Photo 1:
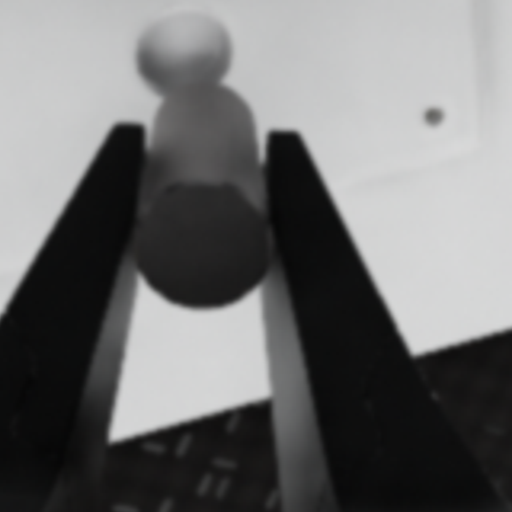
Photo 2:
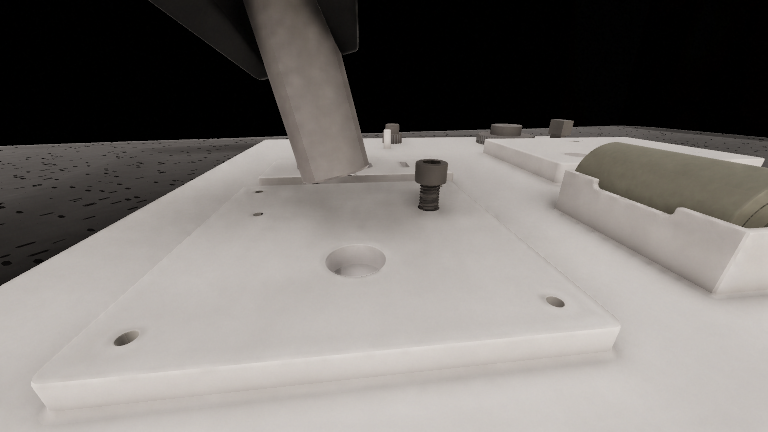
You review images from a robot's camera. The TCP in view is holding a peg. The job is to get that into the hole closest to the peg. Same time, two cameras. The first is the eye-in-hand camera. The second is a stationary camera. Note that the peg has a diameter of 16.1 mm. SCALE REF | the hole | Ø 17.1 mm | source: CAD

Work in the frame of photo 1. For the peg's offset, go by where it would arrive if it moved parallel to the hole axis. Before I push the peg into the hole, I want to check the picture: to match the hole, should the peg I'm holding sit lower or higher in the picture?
higher
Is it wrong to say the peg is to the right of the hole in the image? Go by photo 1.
Yes
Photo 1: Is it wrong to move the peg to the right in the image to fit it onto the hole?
No
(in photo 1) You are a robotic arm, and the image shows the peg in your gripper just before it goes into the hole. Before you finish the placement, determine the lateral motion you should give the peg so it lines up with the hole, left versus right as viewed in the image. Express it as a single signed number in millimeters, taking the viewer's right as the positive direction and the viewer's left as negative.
+3.0 mm
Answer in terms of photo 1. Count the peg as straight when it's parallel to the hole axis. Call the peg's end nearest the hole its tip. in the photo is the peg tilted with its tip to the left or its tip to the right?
right
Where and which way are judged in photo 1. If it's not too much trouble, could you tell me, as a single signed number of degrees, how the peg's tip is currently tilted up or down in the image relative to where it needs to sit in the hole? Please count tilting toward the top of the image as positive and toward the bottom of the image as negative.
-5°
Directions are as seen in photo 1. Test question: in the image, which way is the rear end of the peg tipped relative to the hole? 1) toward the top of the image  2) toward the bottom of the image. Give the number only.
1
